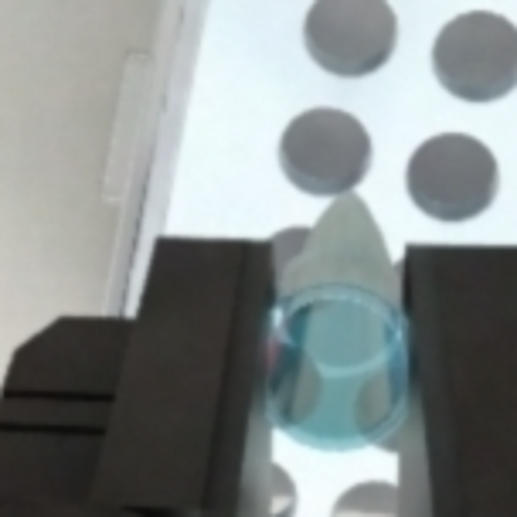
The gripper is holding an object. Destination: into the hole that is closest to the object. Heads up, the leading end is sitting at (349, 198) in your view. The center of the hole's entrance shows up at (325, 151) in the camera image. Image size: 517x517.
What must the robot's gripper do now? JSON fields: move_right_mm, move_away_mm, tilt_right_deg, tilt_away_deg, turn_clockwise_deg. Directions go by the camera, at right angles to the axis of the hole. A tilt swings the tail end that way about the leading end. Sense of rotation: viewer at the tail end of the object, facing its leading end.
{"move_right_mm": -2.0, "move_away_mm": -2.7, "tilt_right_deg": 1, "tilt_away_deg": 13, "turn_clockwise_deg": 0}
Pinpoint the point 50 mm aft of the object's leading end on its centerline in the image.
(341, 302)
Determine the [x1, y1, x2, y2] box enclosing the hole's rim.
[279, 107, 371, 195]
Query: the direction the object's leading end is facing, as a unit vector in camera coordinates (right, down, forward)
[0.09, -0.01, 1.00]
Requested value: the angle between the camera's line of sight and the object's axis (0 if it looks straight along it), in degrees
7 degrees
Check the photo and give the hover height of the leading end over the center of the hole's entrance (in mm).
3.4 mm
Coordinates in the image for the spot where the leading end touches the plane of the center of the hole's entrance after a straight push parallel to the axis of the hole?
(349, 184)
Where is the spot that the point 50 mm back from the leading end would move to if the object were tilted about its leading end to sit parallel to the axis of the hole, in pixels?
(349, 476)
